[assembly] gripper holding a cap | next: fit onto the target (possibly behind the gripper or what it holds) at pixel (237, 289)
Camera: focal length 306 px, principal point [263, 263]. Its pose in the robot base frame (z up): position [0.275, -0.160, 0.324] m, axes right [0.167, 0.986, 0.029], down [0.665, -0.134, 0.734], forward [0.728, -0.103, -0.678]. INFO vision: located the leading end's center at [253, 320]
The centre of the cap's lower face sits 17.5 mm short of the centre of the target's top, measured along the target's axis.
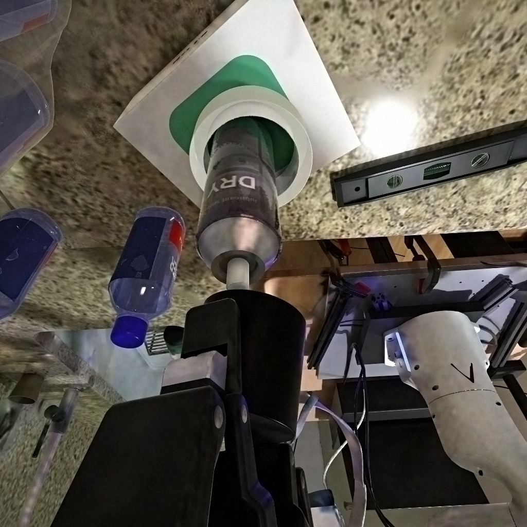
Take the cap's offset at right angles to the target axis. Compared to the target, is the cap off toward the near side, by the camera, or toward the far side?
Toward the far side, 1.9 mm.

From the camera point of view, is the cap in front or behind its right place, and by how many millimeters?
Behind, 1.9 mm

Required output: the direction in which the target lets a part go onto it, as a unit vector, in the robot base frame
[0.00, 0.00, -1.00]

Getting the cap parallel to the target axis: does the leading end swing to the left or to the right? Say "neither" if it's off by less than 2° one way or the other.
Left

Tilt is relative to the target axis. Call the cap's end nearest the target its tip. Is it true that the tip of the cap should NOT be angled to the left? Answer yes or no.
no

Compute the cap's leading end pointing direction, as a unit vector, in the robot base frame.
[0.00, 0.21, -0.98]

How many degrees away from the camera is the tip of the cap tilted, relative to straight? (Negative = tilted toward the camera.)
-3°

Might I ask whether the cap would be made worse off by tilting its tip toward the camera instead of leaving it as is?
Yes

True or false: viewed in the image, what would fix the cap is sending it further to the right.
False

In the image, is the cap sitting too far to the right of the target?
Yes

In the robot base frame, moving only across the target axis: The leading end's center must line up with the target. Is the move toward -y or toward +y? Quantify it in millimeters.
-y, 7.8 mm

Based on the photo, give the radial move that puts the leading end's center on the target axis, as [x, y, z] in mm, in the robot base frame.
[-3.6, -7.8, 0.0]
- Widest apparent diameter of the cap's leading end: 106 px
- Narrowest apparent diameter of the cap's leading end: 53 px
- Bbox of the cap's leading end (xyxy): [202, 288, 306, 345]
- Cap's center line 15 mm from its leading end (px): [247, 348]
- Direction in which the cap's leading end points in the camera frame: [0.18, -0.75, 0.64]
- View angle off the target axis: 52°
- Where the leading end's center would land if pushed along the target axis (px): [253, 291]
